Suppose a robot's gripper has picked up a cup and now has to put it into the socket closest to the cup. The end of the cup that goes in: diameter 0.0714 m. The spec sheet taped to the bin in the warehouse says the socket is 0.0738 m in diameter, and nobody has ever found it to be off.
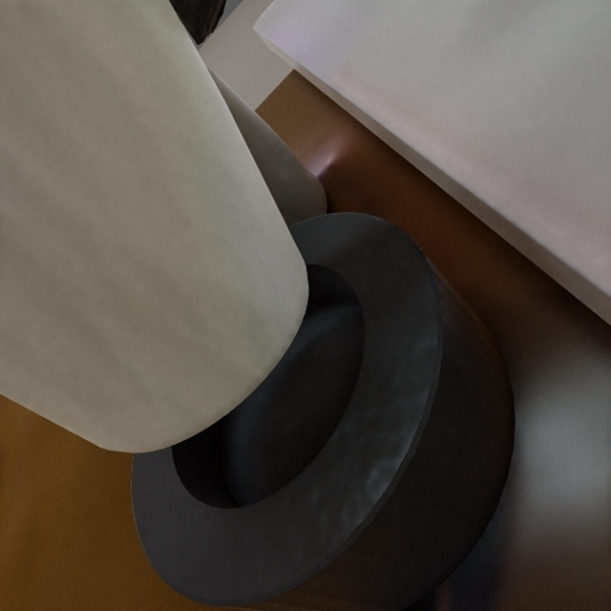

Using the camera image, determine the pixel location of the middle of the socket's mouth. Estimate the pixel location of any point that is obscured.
(256, 371)
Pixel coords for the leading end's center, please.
(202, 342)
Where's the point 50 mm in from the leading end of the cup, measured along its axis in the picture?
(54, 184)
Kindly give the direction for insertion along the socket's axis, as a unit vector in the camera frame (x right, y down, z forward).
[0.63, 0.49, 0.60]
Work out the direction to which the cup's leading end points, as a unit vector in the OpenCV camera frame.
[0.48, 0.69, 0.54]
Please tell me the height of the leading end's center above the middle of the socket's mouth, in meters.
0.0200 m
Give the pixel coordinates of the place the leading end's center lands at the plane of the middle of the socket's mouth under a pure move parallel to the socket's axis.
(255, 373)
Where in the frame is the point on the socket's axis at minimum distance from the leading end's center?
(203, 340)
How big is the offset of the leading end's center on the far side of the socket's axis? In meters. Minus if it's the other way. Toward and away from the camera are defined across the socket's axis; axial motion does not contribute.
0.0000
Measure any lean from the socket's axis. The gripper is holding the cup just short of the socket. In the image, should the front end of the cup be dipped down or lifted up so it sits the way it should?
up
